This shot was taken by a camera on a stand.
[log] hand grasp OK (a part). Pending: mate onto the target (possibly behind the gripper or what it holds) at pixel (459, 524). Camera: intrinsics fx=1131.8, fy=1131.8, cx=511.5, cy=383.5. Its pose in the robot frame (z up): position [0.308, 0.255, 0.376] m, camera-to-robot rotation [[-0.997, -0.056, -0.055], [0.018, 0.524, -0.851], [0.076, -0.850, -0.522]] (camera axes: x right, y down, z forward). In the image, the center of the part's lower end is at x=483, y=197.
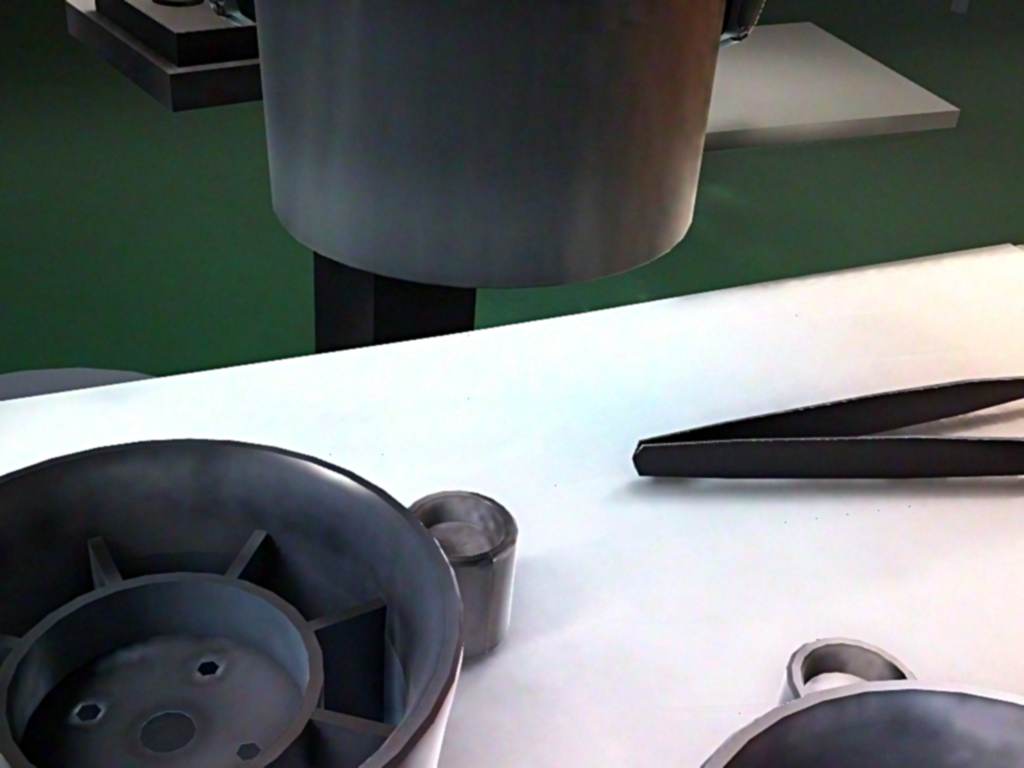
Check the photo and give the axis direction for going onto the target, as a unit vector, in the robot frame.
[0.00, 0.00, -1.00]
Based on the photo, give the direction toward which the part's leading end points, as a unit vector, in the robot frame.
[-0.03, 0.01, -1.00]
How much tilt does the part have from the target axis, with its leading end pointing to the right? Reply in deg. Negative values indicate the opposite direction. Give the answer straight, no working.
+2
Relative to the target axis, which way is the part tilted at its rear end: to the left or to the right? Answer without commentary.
Left
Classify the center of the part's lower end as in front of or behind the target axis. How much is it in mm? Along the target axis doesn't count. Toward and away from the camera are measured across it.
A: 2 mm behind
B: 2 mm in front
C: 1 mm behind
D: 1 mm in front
A
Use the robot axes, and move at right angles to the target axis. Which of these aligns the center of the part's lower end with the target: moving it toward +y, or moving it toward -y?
+y
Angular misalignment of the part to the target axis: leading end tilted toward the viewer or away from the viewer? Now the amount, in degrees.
Toward, 1°
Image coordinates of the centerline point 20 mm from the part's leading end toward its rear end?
x=489, y=36
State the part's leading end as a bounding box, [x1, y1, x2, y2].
[272, 130, 691, 288]
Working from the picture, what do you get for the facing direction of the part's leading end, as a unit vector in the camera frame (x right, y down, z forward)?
[-0.04, 0.86, 0.51]
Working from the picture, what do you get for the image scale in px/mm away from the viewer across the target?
4.3
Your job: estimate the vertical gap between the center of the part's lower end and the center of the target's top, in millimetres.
51 mm
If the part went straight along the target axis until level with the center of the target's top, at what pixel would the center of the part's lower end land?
x=461, y=517
